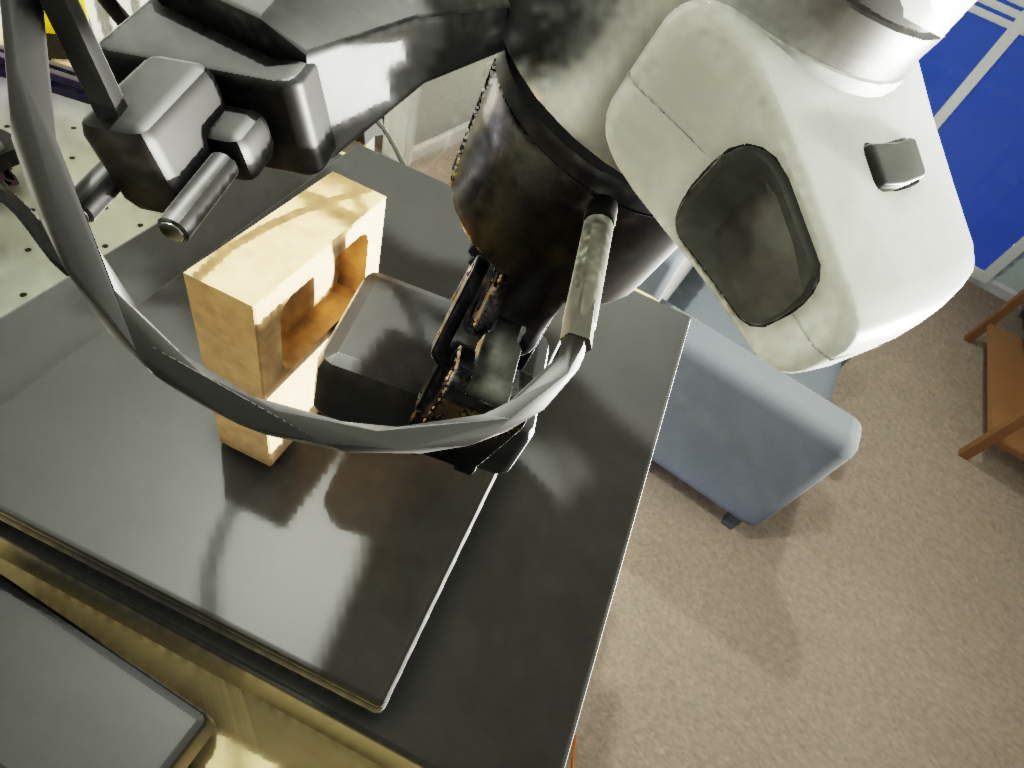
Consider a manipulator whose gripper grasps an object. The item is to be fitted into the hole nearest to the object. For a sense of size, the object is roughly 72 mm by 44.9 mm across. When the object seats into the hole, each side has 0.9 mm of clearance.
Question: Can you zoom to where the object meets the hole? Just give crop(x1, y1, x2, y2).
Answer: crop(140, 160, 450, 470)
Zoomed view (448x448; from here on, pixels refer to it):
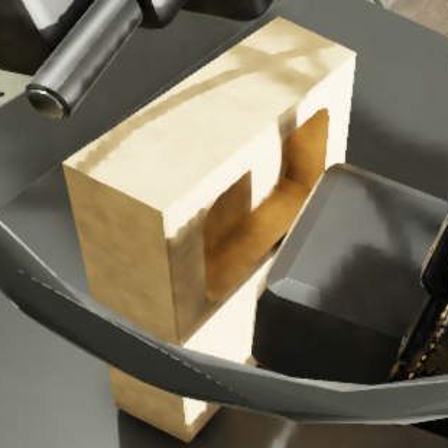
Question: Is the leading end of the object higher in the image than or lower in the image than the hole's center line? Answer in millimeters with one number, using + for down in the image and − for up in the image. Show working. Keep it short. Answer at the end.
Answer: Leading end at (286, 255), hole at (271, 202)
Gap along the axis ≈ 14.2 mm
Pushed straight in, it lands at (250, 238)
Its miss has a component of 41.5 px down in the image
Scale that way ≈ 2.86 px/mm
Offset = 41.5 / 2.86 = 14.5 mm
=> 14.5
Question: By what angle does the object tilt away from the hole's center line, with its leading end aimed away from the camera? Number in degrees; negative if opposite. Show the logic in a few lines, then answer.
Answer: If it were straight, the object would be seen about 69° from end-on
It's seen about 80° from end-on
Its tail end leans 80 - 69 = 11° away from the camera, so its leading end points towards the camera
=> -11
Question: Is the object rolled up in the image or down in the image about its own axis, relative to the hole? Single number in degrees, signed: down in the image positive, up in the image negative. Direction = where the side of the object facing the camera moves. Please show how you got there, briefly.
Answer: Across its leading end, its midline runs from (249, 321) to (318, 199)
Matched to the hole, that would run from (249, 321) to (318, 199)
So it's rolled about 0°
=> 0
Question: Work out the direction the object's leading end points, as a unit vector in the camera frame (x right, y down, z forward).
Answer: [-0.93, -0.34, -0.14]
